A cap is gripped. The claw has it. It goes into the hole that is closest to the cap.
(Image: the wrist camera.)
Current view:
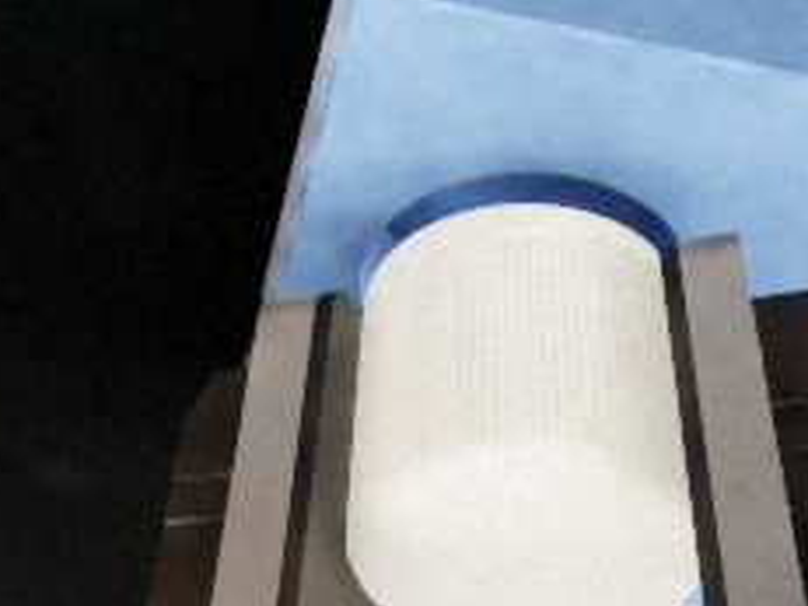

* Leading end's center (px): (524, 316)
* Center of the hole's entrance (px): (525, 292)
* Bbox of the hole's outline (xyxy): [359, 172, 692, 397]
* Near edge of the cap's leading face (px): (522, 202)
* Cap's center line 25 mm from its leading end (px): (529, 560)
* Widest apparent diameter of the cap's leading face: 320 px
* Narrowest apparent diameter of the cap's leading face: 214 px
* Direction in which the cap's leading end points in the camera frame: [0.02, -0.63, 0.77]
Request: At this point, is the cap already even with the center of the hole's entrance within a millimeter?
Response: No
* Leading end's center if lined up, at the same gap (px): (527, 358)
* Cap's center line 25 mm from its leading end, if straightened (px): (527, 560)
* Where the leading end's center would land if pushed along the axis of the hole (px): (522, 251)
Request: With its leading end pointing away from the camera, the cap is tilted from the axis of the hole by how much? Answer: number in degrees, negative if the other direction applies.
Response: 0
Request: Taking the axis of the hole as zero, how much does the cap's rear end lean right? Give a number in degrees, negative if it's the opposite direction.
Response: 0
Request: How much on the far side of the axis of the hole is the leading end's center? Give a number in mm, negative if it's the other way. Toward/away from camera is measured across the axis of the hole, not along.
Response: -6
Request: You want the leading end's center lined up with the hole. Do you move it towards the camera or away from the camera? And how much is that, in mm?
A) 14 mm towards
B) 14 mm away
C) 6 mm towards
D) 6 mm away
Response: D
